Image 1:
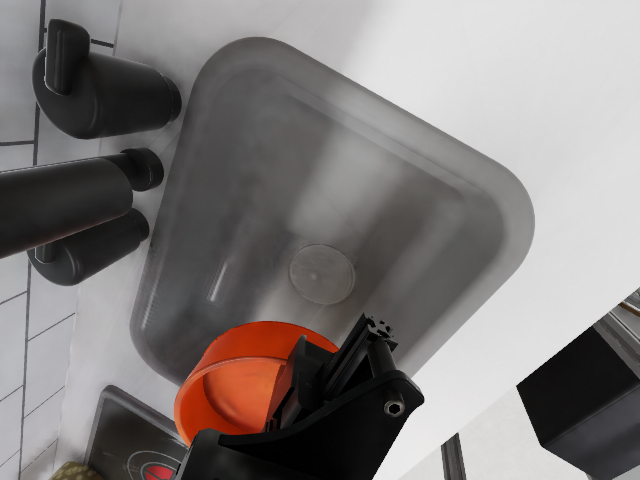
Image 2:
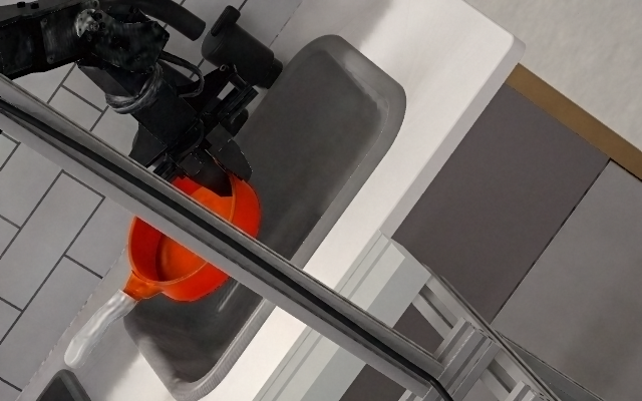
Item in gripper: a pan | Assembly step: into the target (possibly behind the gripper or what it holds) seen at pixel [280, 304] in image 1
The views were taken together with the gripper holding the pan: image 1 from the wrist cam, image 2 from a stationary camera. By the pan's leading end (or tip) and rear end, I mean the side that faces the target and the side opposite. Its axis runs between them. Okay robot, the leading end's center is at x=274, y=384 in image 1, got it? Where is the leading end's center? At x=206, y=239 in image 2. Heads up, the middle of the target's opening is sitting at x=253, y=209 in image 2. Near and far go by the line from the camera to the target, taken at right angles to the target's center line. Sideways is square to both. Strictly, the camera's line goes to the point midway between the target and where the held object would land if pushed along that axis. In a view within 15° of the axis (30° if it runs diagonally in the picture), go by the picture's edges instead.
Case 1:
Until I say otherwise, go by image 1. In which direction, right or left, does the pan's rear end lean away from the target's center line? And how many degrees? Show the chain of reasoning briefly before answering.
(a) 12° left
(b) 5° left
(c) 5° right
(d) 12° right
Leading end at x=274, y=384
10 mm back along its center line: x=271, y=399
If it were straight, that would be at x=267, y=399
The difference has a component of 4.0 px right
At about 1.9 px/mm, that's 4.0 / 1.9 = 2.1 mm
Its rear end leans asin(2.1 / 10) = 12° that way, so its leading end points left
Final answer: d
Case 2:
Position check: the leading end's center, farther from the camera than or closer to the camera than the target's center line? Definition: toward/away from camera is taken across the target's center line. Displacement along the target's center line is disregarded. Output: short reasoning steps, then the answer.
Image 1: leading end at x=274, y=384, target at x=280, y=304
Image 2: leading end at x=206, y=239, target at x=253, y=209
Let g be the gap along the axis, d the offset away from image 1's camera, and s the offset to the right in image 1
s ≈ 19.3 mm
In image 1 it looks 38.1 mm out along the axis: 0.64 g + 0.77 d - 0.06 s = 38.1
In image 2 it looks 15.2 mm out along the axis: 0.89 g + 0.04 d - 0.45 s = 15.2
Solving: g = 25.5 mm, d = 29.8 mm
Final answer: farther
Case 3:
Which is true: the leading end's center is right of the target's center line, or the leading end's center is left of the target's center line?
right
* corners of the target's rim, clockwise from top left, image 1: x=220, y=36, x=541, y=218, x=315, y=462, x=131, y=352
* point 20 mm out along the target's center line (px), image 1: x=266, y=324
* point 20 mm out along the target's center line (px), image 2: x=230, y=194
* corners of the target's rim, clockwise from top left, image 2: x=312, y=34, x=400, y=107, x=190, y=399, x=120, y=303
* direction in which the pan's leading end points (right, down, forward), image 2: [0.61, 0.46, 0.65]
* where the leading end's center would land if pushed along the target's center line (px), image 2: x=236, y=258
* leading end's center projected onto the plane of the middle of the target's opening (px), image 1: x=289, y=352
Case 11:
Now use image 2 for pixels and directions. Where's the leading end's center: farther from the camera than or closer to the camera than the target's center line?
closer
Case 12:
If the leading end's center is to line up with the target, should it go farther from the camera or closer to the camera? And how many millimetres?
farther, 16.3 mm
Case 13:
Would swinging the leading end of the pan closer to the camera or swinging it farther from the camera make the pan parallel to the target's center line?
closer
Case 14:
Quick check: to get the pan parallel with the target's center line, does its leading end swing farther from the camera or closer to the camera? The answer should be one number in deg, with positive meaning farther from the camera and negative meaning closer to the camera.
-13
